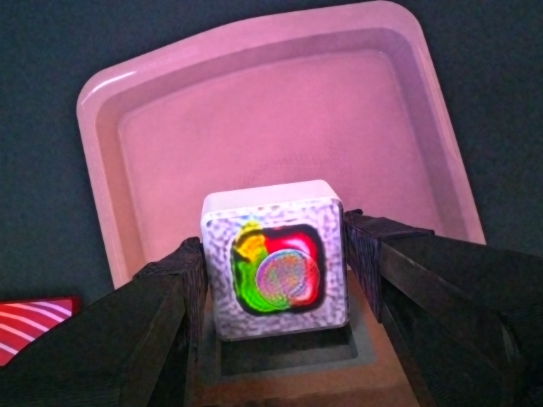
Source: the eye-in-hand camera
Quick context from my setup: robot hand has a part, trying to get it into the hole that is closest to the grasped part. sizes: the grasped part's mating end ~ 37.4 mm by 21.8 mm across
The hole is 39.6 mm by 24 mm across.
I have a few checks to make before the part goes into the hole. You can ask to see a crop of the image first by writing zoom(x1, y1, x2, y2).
zoom(110, 97, 420, 407)
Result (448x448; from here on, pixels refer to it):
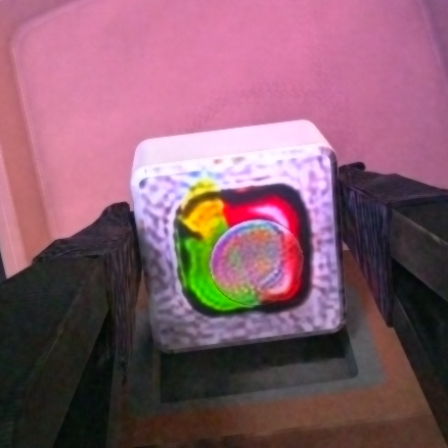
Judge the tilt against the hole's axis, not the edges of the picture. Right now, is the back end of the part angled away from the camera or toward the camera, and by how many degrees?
Away from the camera, 16 degrees
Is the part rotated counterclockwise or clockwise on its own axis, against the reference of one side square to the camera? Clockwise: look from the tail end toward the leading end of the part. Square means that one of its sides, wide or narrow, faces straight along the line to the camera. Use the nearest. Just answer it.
Counterclockwise
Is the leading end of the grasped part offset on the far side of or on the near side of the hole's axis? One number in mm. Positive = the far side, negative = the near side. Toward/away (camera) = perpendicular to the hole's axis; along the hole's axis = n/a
3.5
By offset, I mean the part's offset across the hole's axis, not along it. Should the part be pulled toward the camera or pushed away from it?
pulled
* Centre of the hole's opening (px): (250, 345)
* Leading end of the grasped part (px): (248, 321)
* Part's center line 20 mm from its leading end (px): (238, 229)
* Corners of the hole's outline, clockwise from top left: (153, 317), (336, 294), (360, 378), (152, 404)
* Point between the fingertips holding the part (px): (234, 200)
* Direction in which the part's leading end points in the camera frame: [0.10, 0.96, 0.26]
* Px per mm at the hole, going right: 5.0
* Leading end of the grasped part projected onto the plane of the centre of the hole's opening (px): (249, 333)
